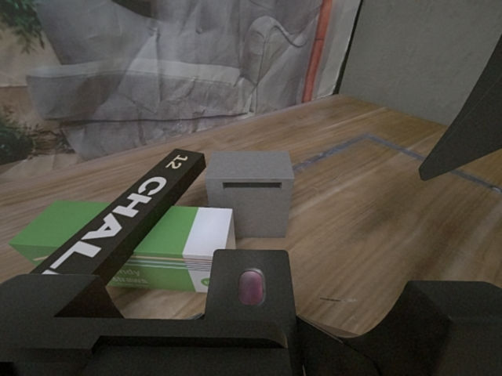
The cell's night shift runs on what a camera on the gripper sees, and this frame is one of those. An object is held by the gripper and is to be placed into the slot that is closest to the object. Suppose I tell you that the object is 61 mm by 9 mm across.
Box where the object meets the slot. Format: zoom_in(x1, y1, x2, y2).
zoom_in(130, 130, 340, 340)
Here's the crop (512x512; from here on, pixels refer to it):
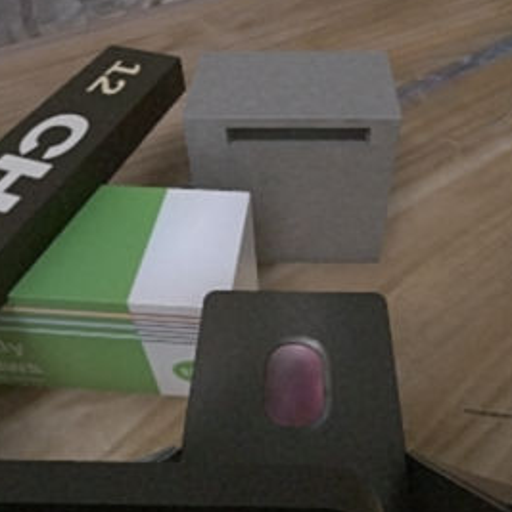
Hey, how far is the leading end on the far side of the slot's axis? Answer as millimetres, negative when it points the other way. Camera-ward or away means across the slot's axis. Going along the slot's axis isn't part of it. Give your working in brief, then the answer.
Leading end at [295, 297], slot at [298, 137]
Gap along the axis ≈ 74.5 mm
Pushed straight in, it lands at [297, 153]
Its miss has a component of 15.9 px away from the camera
Scale that way ≈ 1.69 px/mm
Offset = 15.9 / 1.69 = 9.4 mm
So: 9.4
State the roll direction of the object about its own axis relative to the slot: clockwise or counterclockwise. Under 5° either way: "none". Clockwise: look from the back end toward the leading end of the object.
none
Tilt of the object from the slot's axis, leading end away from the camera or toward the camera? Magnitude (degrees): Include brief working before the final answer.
Leading end at [295, 297]
50 mm back along its center line: [293, 463]
If it were straight, that would be at [292, 460]
The difference has a component of 3.9 px away from the camera
At about 1.34 px/mm, that's 3.9 / 1.34 = 2.9 mm
Its back end leans asin(2.9 / 50) = 3° that way, so its leading end points toward the camera
So: Toward, 3°
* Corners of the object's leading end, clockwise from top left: [207, 289], [383, 291], [380, 305], [210, 302]
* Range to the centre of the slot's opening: 22.8 cm
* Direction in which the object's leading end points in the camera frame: [0.01, -0.69, 0.72]
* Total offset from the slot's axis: 9.4 mm
